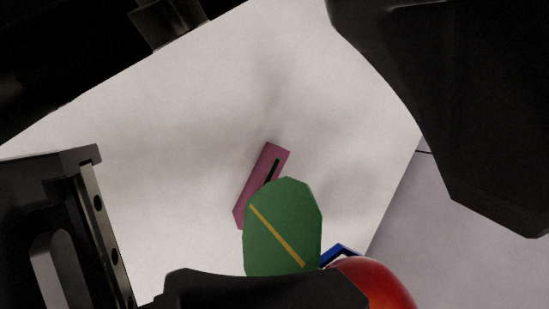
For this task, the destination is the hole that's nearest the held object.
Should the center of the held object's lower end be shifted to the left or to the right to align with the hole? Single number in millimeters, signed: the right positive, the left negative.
18.2
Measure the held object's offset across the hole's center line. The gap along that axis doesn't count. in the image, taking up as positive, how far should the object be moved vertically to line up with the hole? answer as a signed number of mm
+14.3 mm
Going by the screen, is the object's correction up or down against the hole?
The correction is up on the screen.
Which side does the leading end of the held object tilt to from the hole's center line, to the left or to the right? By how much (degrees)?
5° left
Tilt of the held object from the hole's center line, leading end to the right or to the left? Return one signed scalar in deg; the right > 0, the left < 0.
-5
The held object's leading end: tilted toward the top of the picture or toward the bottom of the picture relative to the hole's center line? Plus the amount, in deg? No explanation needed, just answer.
2° down
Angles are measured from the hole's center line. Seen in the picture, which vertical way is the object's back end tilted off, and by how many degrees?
Up, 2°
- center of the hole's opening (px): (265, 185)
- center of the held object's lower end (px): (247, 201)
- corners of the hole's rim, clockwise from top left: (276, 158), (279, 160), (254, 211), (250, 210)
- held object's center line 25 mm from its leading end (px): (255, 210)
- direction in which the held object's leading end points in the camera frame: [-0.39, -0.13, 0.91]
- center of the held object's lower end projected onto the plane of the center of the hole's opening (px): (247, 201)
